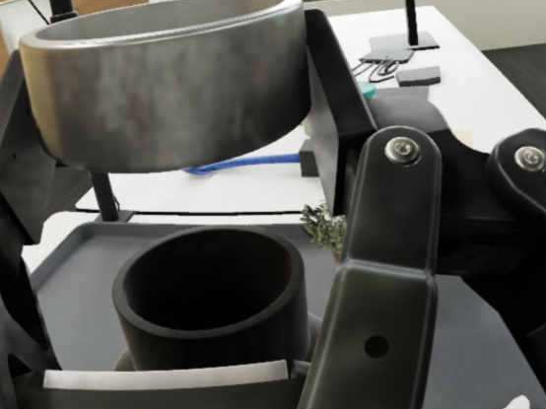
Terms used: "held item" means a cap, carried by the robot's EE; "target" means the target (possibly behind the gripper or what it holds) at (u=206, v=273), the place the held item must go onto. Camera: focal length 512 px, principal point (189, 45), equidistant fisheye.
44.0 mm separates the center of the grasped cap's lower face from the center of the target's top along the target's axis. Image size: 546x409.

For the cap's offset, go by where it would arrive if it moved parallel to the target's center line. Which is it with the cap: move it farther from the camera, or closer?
Move it farther from the camera, 6 mm.
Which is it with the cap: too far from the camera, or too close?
Too close to the camera, 6 mm.
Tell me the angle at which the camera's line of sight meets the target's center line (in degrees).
54 deg
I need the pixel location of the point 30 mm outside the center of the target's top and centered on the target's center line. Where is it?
(186, 167)
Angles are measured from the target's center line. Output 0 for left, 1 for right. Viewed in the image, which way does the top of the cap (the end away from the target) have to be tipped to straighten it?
0
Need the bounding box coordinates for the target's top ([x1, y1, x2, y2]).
[112, 223, 304, 339]
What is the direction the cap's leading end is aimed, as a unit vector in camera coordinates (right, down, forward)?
[0.14, 0.97, 0.18]
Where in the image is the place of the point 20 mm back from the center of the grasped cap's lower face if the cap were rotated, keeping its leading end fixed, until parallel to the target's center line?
(157, 23)
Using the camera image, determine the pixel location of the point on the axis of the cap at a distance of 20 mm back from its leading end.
(160, 22)
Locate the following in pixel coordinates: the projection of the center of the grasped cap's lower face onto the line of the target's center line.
(175, 109)
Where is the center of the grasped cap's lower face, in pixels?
(175, 118)
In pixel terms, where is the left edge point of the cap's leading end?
(43, 136)
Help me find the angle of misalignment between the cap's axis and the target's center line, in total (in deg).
2 deg
